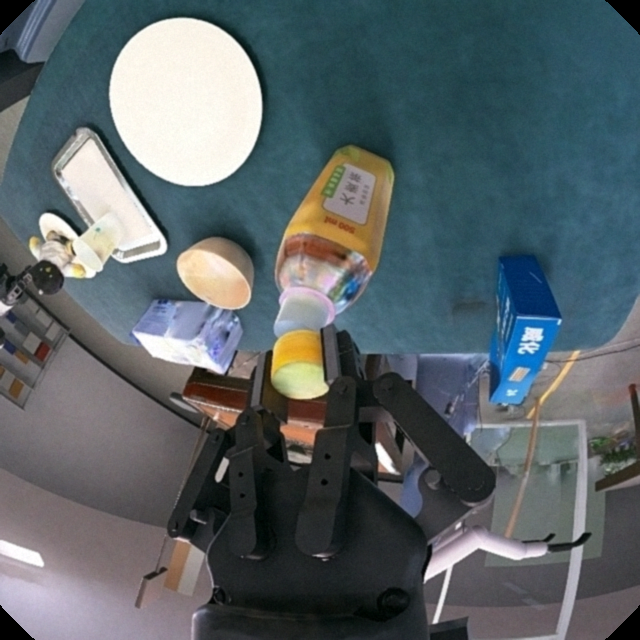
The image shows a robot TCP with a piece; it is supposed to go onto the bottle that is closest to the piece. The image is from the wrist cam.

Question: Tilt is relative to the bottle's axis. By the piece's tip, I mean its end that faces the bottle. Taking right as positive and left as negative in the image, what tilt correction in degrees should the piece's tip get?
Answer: 13°
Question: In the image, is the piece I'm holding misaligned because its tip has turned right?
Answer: No
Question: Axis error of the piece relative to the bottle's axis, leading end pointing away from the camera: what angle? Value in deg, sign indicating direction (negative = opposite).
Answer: 18
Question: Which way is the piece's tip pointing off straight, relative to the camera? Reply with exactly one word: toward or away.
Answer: away
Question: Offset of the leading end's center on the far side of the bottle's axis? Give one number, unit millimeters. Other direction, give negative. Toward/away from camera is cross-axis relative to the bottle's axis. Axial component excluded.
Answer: 1.3
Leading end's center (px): (303, 351)
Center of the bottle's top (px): (296, 335)
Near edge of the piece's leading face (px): (309, 329)
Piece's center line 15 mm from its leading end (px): (303, 373)
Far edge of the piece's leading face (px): (298, 370)
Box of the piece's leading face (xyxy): [273, 329, 333, 370]
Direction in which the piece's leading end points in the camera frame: [-0.04, -0.64, 0.76]
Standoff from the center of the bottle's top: 7.2 mm
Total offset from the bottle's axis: 6.5 mm
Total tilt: 22 degrees
